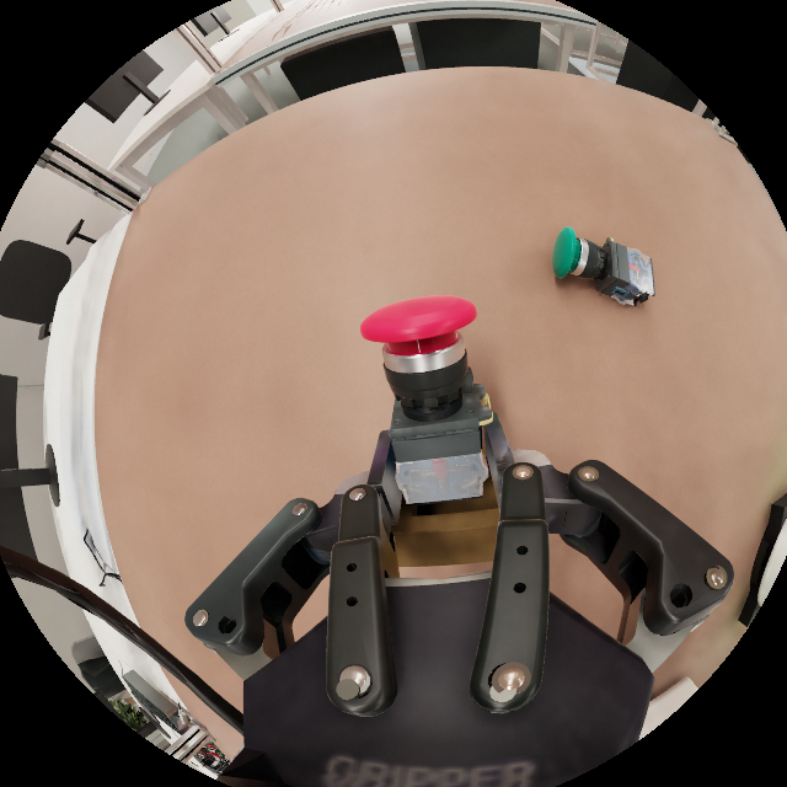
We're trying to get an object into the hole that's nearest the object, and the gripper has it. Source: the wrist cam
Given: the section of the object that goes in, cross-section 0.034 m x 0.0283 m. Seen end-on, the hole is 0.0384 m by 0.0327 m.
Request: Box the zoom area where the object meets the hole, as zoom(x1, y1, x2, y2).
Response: zoom(270, 290, 590, 610)
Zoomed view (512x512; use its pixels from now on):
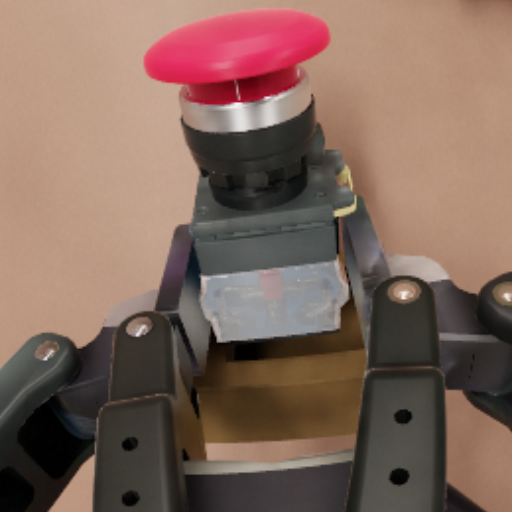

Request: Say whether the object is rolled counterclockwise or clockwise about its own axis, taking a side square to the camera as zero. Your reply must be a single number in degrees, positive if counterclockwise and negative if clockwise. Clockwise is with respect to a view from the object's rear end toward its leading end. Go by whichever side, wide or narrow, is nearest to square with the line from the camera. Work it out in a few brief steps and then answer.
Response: Across its leading end, its midline runs from (221, 311) to (332, 298)
Square to the camera, that would run from (221, 313) to (332, 297)
So it's rolled about 3° clockwise
=> -3

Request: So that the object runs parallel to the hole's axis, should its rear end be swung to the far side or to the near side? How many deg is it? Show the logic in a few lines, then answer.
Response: If it were straight, the object would be seen about 44° from end-on
It's seen about 44° from end-on
Its rear end leans 44 - 44 = 0°
=> 0°

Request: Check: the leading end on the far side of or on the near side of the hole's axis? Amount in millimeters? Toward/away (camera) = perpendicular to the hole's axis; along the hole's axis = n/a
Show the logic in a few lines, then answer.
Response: Leading end at (276, 305), hole at (296, 311)
Gap along the axis ≈ 0.8 mm
Pushed straight in, it lands at (277, 307)
Its miss has a component of 6.5 px to the far side
Scale that way ≈ 2.51 px/mm
Offset = 6.5 / 2.51 = 2.6 mm
=> 2.6 mm to the far side

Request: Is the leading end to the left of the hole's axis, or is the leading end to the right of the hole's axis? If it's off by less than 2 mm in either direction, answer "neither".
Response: left

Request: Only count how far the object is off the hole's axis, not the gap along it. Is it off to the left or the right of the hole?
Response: left

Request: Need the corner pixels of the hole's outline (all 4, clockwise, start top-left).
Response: (232, 279), (355, 265), (372, 347), (225, 362)

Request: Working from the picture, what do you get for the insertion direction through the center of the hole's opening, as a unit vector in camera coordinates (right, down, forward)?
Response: [0.21, 0.87, 0.45]

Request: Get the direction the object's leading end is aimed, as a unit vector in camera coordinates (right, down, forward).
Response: [0.20, 0.87, 0.45]

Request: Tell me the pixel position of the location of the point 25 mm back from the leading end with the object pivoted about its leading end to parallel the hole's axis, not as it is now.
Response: (266, 237)
